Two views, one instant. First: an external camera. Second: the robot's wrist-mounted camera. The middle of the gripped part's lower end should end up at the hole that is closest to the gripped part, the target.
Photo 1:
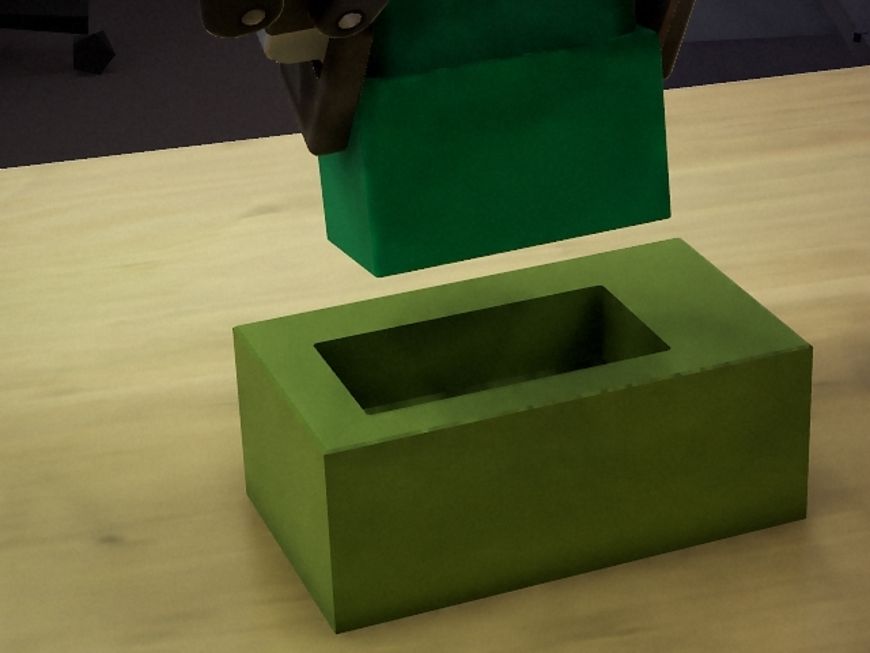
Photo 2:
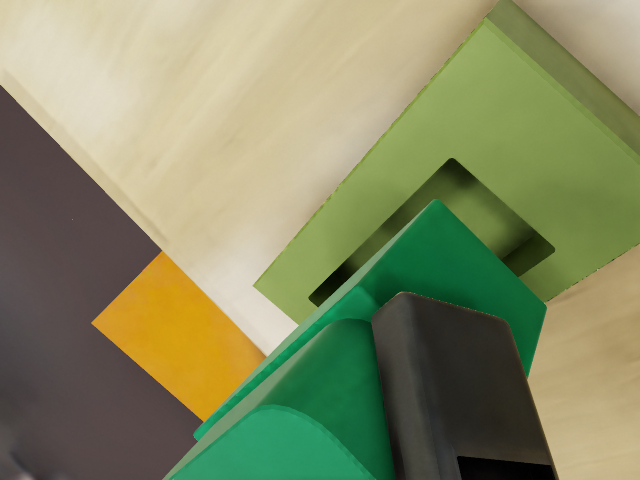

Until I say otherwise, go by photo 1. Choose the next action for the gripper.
Tilt the gripped part's rear end 3° right and 7° toward the camera, pivoting on its leading end. Move the gripped part 2.1 mm left and 2.0 mm toward the camera. Then push it straight in.
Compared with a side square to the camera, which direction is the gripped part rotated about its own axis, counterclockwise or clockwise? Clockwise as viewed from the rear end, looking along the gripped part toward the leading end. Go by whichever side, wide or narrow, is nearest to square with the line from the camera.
counterclockwise
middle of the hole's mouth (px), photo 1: (490, 346)
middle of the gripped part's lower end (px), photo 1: (498, 228)
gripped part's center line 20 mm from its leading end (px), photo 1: (489, 132)
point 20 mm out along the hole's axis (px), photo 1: (488, 257)
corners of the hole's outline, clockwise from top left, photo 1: (311, 343), (601, 284), (672, 349), (367, 415)
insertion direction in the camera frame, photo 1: [0.04, 0.90, 0.44]
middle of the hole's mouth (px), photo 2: (415, 277)
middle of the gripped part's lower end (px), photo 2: (394, 327)
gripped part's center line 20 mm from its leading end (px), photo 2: (358, 378)
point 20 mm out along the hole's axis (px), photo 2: (396, 321)
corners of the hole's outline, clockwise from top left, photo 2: (306, 298), (451, 156), (557, 250), (388, 367)
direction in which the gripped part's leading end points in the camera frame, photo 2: [0.48, -0.40, 0.78]
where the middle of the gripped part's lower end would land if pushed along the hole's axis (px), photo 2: (418, 269)
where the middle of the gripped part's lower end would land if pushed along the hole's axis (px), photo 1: (501, 342)
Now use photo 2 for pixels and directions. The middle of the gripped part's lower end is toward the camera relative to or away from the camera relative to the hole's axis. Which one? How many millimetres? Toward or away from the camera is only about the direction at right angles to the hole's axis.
2.9 mm toward
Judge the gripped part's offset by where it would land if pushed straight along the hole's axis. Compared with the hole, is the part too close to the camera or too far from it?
Too close
